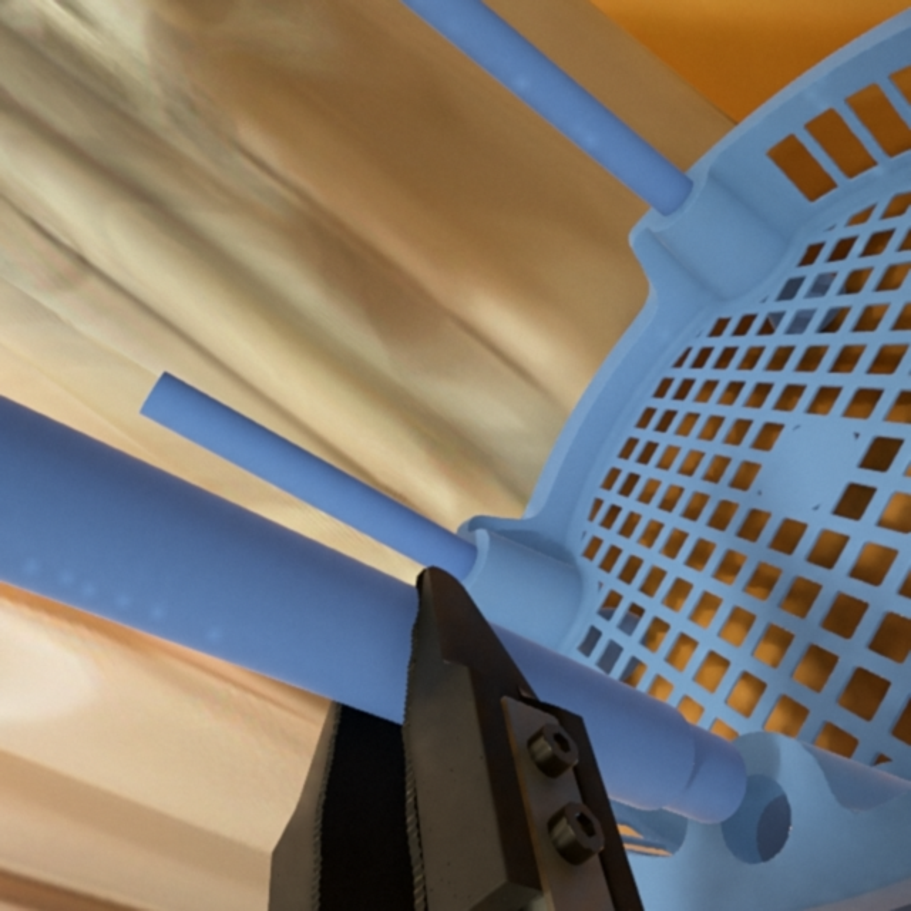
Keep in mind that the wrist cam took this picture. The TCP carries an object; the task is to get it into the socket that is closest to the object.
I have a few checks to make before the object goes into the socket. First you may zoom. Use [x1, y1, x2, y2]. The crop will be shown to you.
[531, 531, 911, 911]
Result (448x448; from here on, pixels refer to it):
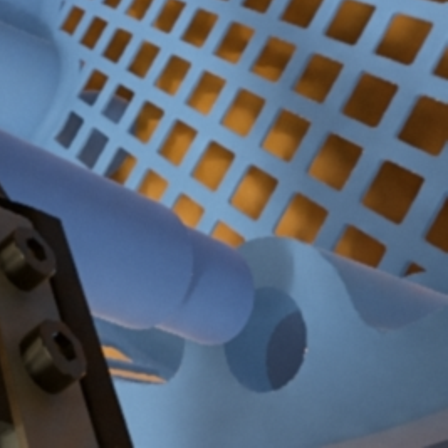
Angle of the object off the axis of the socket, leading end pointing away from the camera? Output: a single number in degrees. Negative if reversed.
+8
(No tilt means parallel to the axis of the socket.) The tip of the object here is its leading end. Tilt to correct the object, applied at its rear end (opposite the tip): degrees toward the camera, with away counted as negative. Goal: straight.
-8°
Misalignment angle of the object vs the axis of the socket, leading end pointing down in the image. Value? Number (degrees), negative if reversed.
-3
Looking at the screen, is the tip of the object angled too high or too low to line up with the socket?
Too high
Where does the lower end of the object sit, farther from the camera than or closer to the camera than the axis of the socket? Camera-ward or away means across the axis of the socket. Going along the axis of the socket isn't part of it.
Closer
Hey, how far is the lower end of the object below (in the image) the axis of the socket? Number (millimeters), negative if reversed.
-3.4
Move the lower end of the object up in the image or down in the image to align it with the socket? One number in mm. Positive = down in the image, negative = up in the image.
+3.4
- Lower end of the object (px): (214, 292)
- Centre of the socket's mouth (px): (263, 338)
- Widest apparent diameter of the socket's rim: 105 px
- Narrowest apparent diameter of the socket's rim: 82 px
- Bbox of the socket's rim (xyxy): [224, 287, 306, 392]
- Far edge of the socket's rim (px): (227, 319)
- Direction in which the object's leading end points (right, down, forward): [0.77, 0.45, 0.45]
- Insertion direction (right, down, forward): [0.81, 0.49, 0.32]
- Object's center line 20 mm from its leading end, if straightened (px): (134, 252)
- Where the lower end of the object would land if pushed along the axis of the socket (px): (275, 323)
